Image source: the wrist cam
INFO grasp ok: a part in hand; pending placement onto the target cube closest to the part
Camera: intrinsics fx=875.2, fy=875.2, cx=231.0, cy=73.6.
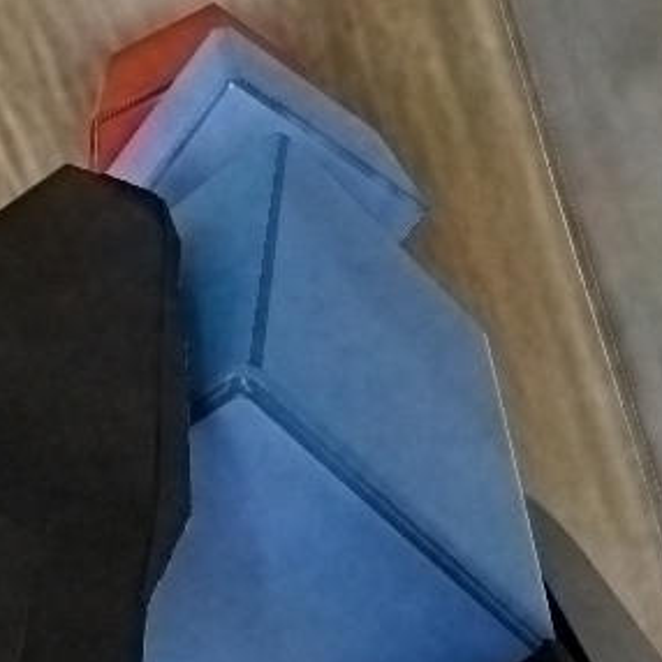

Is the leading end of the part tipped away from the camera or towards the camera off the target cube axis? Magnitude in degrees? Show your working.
If it were straight, the part would be seen about 31° from end-on
It's seen about 39° from end-on
Its tail end leans 39 - 31 = 8° away from the camera, so its leading end points towards the camera
Answer: 8 deg towards
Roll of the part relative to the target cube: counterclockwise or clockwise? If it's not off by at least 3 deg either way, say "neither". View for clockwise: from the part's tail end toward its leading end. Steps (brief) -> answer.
Across its leading end, its midline runs from (157, 219) to (371, 417)
Matched to the target cube, that would run from (141, 235) to (389, 404)
So it's rolled about 9° clockwise
Answer: clockwise
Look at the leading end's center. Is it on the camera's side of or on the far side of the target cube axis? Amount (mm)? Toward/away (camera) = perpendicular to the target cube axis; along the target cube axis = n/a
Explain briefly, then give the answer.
Leading end at (268, 322), target cube at (253, 247)
Gap along the axis ≈ 15.5 mm
Pushed straight on, it lands at (253, 249)
Its miss has a component of 2.3 px away from the camera
Scale that way ≈ 8.25 px/mm
Offset = 2.3 / 8.25 = 0.3 mm
Answer: 0.3 mm to the far side
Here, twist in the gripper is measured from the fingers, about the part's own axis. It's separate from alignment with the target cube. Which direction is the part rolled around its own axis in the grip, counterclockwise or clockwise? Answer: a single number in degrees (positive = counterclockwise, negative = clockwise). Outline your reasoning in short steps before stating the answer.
Across its leading end, its midline runs from (157, 219) to (371, 417)
Square in the fingers, that would run from (142, 233) to (387, 405)
So it's rolled about 8° clockwise
Answer: -8
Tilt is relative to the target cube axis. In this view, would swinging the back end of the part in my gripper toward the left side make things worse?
Yes
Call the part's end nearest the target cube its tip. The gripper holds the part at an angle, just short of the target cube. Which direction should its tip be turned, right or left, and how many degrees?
Left, 12 degrees
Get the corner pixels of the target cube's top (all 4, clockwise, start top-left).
(232, 67), (435, 212), (272, 408), (69, 282)
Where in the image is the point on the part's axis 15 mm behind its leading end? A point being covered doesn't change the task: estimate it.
(254, 447)
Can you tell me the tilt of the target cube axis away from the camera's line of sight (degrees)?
26
